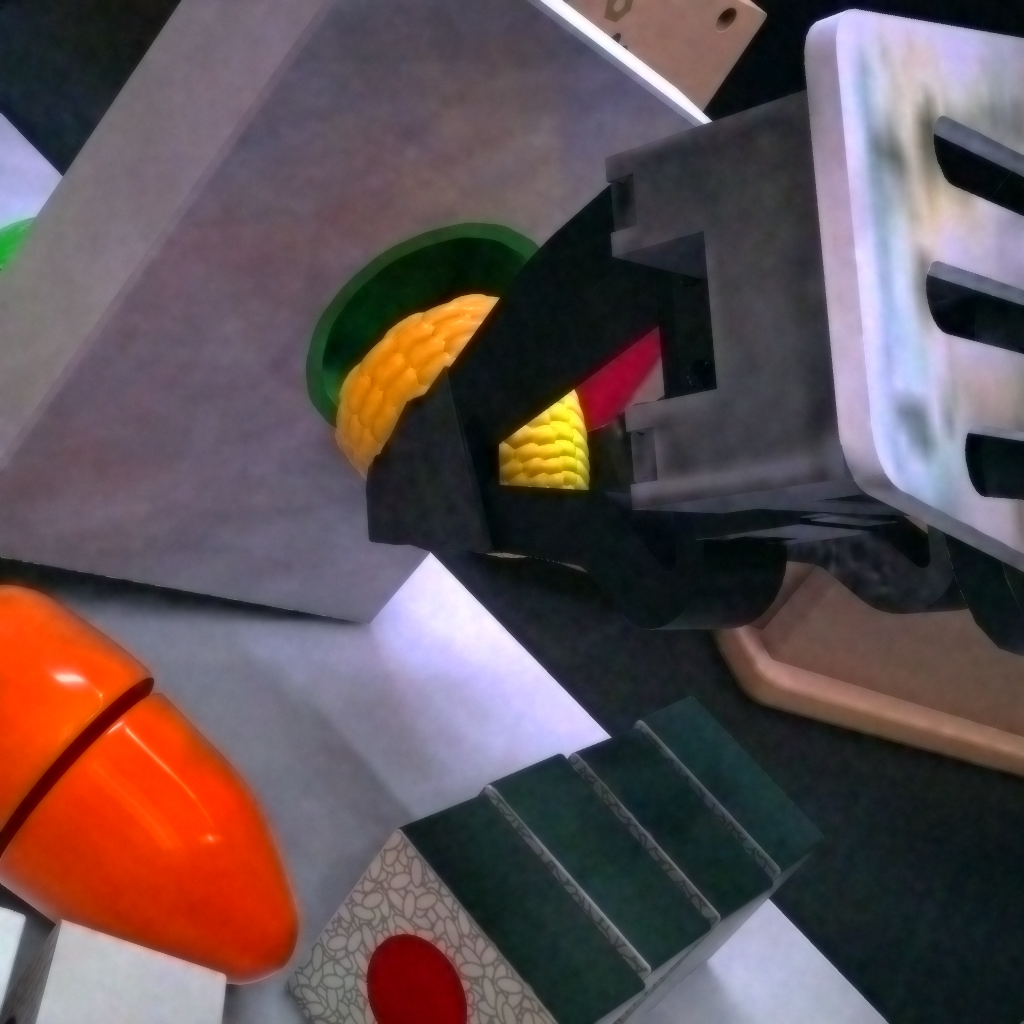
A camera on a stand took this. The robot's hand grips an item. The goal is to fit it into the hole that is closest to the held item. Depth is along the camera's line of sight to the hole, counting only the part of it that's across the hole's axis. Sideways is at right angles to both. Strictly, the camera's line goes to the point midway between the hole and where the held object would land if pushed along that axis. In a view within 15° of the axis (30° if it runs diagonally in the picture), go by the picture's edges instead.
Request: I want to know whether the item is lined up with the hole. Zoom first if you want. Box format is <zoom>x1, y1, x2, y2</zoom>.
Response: <zoom>180, 160, 600, 580</zoom>
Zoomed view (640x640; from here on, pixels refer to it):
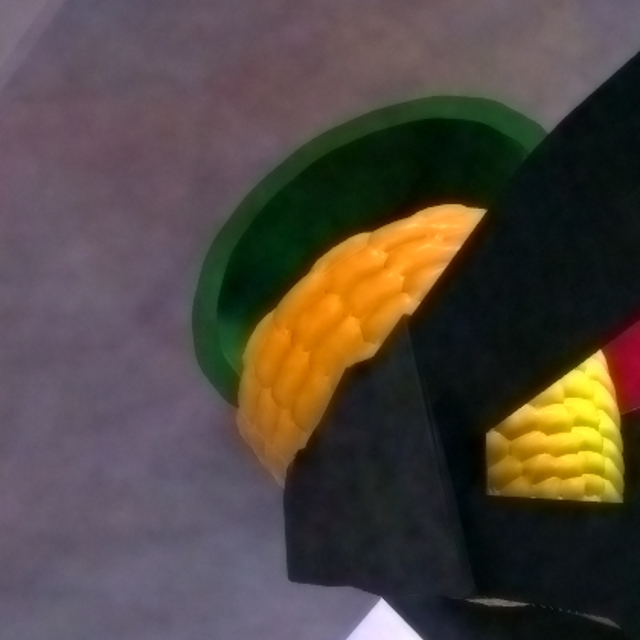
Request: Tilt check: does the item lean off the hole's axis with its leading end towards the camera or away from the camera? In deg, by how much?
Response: Towards, 0.9°
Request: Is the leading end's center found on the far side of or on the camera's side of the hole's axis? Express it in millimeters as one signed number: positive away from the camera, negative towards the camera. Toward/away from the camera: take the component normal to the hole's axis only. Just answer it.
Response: 3.3
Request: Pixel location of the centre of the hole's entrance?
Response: (384, 265)
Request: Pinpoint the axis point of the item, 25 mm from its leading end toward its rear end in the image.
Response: (508, 489)
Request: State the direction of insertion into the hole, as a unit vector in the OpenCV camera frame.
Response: [-0.50, -0.67, 0.54]
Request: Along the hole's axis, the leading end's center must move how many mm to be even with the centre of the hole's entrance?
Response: 7.3 mm
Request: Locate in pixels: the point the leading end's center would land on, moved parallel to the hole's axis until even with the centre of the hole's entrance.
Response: (365, 303)
